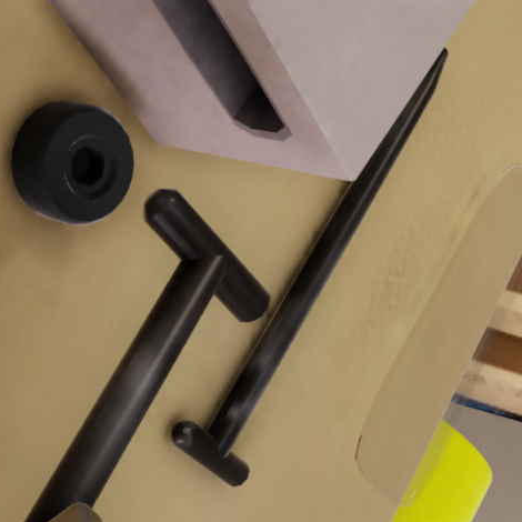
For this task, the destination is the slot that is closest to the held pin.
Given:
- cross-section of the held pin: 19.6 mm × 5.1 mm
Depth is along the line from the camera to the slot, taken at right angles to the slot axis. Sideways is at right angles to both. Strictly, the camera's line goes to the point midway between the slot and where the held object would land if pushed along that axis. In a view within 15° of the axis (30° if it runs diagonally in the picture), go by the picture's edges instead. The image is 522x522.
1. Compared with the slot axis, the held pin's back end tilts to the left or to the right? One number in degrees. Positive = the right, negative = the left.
4
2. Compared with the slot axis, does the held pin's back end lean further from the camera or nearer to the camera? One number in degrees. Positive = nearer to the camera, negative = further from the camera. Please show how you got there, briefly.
If it were straight, the held pin would be seen about 70° from end-on
It's seen about 62° from end-on
Its back end leans 70 - 62 = 8° nearer to the camera, so its leading end points further from the camera
Answer: 8
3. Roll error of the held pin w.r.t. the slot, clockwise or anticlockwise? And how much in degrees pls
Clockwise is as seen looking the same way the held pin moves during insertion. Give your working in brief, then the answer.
Across its leading end, its midline runs from [163, 180] to [267, 296]
Matched to the slot, that would run from [175, 180] to [256, 296]
So it's rolled about 10° anticlockwise
Answer: 10° anticlockwise
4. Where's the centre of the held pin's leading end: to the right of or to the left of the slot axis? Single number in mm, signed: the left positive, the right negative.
-12.1
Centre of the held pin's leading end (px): [218, 241]
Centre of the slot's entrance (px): [217, 58]
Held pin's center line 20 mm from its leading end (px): [131, 391]
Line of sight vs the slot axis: 62°
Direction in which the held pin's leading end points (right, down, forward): [0.40, -0.80, 0.45]
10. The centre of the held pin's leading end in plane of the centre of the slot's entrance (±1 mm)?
No
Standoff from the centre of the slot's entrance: 17.4 mm
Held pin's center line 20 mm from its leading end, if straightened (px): [113, 389]
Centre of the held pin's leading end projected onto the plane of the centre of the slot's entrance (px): [299, 126]
